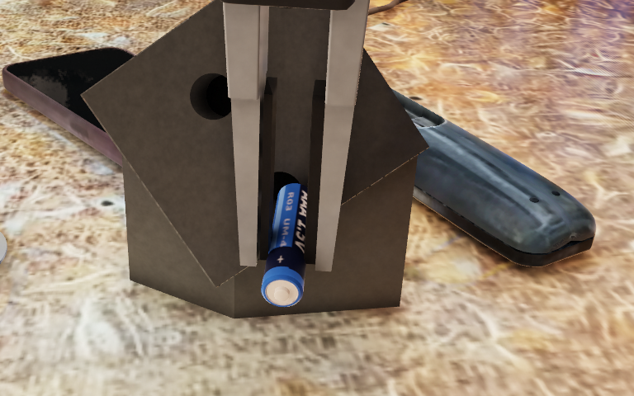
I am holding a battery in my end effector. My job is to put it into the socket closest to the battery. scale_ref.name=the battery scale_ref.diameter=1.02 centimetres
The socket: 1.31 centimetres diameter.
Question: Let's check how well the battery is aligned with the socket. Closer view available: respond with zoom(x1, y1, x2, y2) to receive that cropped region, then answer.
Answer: zoom(190, 110, 370, 290)
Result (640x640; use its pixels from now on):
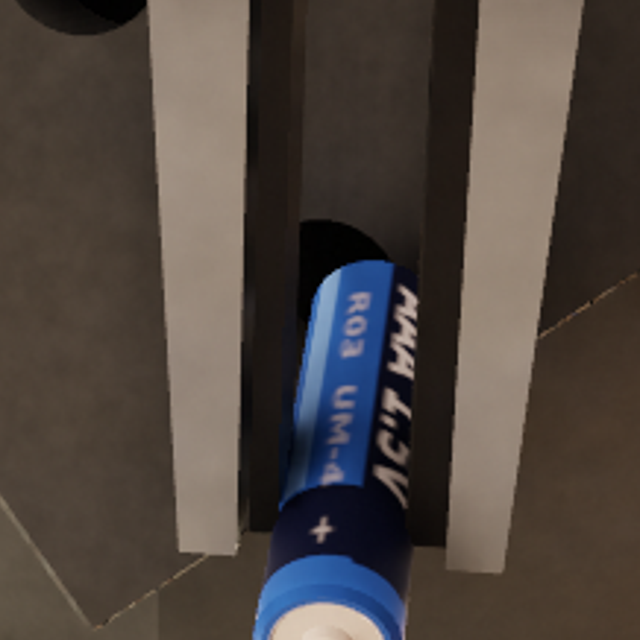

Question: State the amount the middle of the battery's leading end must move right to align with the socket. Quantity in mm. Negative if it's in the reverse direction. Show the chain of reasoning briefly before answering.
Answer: Leading end at (377, 308), socket at (320, 300)
Gap along the axis ≈ 2.3 mm
Pushed straight in, it lands at (379, 304)
Its miss has a component of 59.1 px right
Scale that way ≈ 12.44 px/mm
Offset = 59.1 / 12.44 = 4.8 mm
So: -4.8

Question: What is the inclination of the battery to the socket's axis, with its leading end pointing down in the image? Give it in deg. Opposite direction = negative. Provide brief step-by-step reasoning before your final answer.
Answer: Leading end at (377, 308)
30 mm back along its center line: (342, 541)
If it were straight, that would be at (345, 364)
The difference has a component of 184.6 px down in the image
At about 13.97 px/mm, that's 184.6 / 13.97 = 13.2 mm
Its tail end leans asin(13.2 / 30) = 26° that way, so its leading end points up in the image
So: -26

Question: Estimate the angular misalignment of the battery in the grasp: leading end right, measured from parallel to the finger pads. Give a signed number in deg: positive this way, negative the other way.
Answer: +1

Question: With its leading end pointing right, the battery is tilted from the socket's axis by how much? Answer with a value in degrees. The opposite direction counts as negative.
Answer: +1

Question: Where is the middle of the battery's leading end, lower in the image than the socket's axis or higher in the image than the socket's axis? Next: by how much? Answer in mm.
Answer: Lower, 0.3 mm
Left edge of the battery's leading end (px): (313, 307)
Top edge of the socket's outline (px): (319, 219)
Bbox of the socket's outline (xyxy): [239, 219, 401, 380]
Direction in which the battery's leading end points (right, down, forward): [0.06, -0.56, 0.83]
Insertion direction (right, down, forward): [0.05, -0.13, 0.99]
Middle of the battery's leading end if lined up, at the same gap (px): (317, 304)
